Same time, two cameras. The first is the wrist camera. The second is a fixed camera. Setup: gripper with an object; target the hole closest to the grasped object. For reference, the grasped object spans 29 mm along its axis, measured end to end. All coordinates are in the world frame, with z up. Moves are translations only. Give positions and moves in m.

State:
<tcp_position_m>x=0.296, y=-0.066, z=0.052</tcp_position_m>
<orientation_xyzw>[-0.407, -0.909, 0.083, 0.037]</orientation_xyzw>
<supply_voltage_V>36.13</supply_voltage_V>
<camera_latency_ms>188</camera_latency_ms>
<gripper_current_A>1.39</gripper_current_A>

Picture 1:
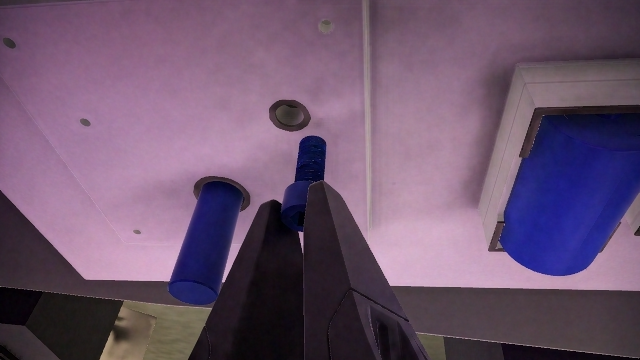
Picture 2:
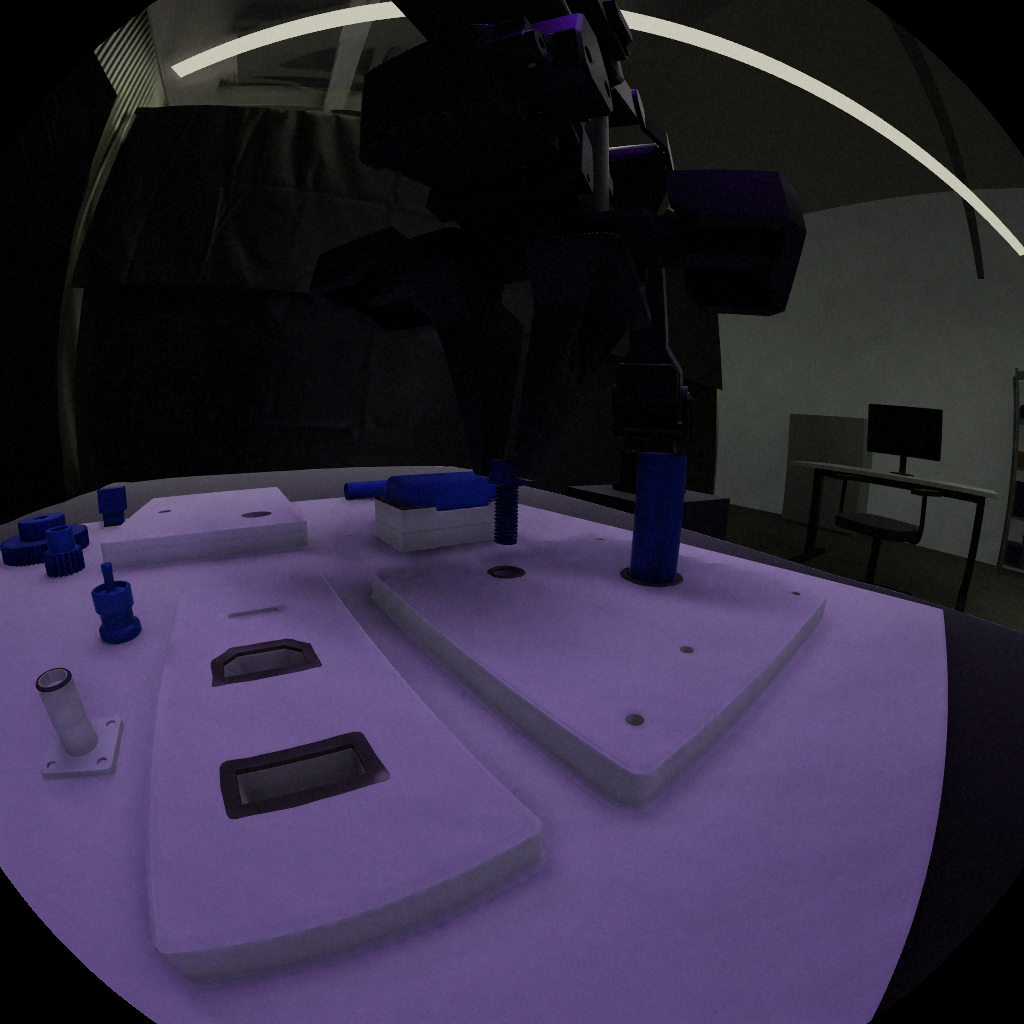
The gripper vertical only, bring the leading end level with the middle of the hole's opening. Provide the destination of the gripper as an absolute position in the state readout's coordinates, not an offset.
x=0.296, y=-0.066, z=0.044

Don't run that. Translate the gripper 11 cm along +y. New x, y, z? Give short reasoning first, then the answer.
Now at x=0.296, y=-0.066, z=0.052
Move by x=0.000, y=0.110, z=0.000
x: 0.296 + 0.000 = 0.296
y: -0.066 + 0.110 = 0.044
z: 0.052 + 0.000 = 0.052
=> x=0.296, y=0.044, z=0.052
